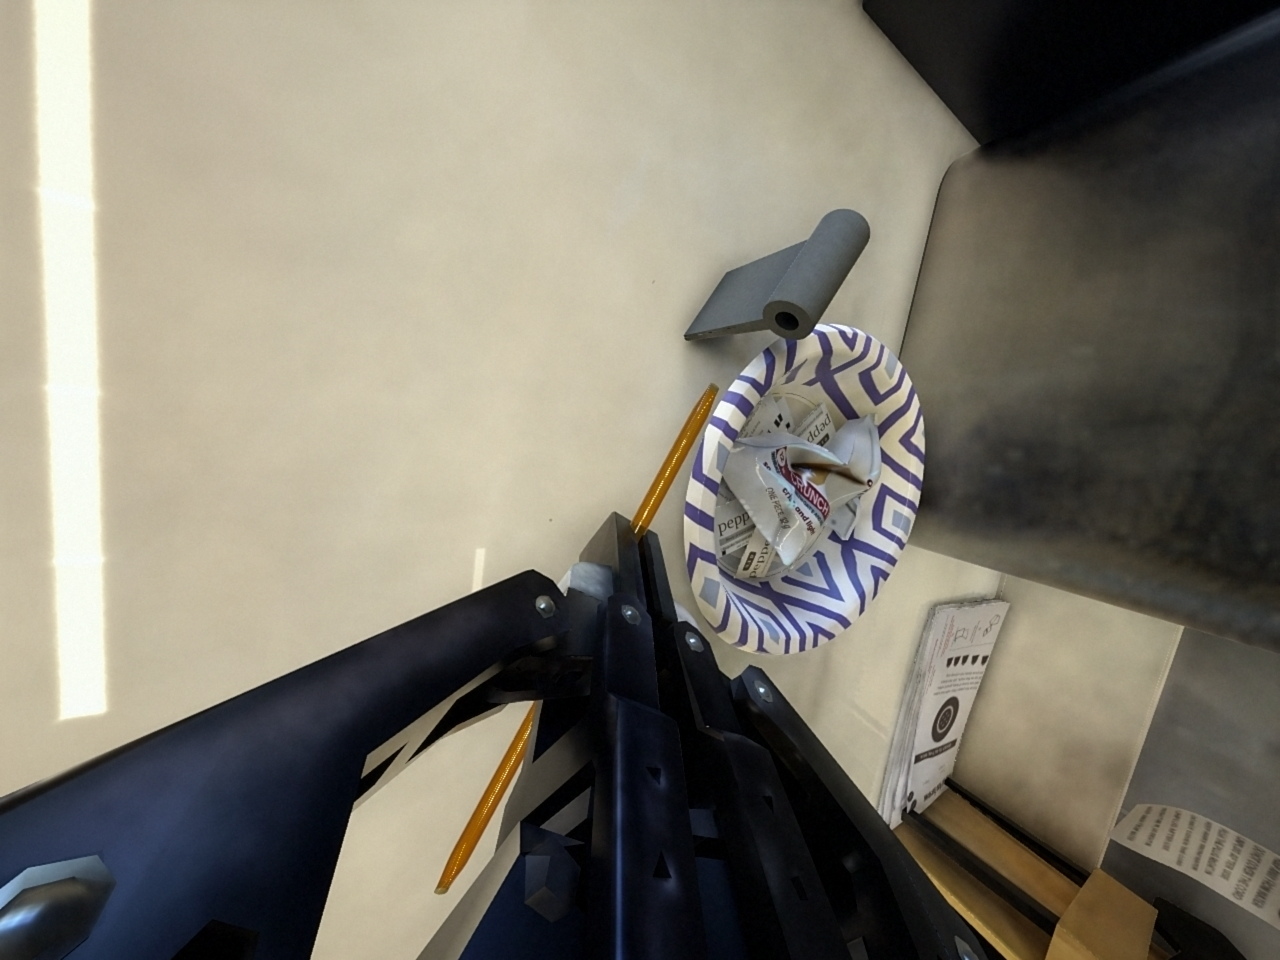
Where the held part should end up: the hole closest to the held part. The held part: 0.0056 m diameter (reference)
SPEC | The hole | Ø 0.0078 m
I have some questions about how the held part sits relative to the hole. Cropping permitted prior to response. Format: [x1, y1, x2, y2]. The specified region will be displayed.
[620, 220, 860, 460]
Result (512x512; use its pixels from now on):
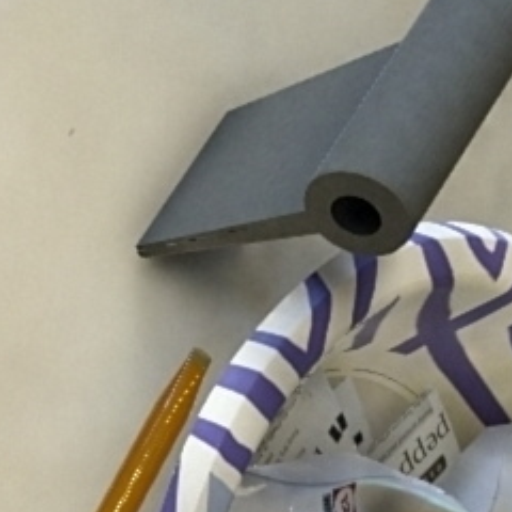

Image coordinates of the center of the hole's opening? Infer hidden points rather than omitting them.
(355, 216)

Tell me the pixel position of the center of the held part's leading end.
(202, 353)

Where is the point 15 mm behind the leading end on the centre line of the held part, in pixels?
(155, 440)

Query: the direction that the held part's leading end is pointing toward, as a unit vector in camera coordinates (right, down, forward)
[0.48, -0.87, 0.07]

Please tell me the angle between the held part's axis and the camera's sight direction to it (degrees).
68

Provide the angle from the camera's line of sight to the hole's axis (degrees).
54

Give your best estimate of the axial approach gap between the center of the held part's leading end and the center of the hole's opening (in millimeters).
27

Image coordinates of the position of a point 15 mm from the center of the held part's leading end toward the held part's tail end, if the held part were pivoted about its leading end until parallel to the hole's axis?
(149, 435)

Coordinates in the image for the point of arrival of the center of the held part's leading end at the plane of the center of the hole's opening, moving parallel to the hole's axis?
(296, 210)

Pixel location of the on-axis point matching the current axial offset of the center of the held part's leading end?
(258, 367)

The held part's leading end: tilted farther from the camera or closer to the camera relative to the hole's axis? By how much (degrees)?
3 deg closer

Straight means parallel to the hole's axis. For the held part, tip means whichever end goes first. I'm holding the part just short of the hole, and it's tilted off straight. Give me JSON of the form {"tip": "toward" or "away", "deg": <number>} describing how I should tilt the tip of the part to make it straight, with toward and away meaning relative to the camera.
{"tip": "away", "deg": 3}

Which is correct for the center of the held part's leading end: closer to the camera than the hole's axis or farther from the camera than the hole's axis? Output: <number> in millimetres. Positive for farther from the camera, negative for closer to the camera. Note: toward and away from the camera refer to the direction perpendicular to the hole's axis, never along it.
6

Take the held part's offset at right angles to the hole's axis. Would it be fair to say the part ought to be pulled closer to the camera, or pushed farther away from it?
pulled

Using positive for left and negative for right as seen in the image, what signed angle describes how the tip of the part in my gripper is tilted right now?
4°

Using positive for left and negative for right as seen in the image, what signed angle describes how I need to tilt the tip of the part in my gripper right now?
-4°

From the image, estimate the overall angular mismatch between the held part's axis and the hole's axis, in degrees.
5
